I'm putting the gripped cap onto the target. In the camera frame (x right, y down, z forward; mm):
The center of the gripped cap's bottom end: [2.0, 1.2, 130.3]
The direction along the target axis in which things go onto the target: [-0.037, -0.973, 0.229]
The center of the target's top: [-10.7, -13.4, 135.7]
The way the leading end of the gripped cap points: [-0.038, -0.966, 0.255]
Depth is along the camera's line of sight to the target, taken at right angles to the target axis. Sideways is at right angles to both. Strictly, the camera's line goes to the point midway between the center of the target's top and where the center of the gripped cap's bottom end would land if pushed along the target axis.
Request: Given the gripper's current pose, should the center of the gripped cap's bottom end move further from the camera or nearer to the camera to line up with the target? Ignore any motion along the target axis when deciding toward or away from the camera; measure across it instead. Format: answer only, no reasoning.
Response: further

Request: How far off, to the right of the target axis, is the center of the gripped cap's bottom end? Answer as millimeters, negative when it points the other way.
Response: 12.1

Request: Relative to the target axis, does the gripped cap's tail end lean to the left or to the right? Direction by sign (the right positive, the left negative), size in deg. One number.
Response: 0

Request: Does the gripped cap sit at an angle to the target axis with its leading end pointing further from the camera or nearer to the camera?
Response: further
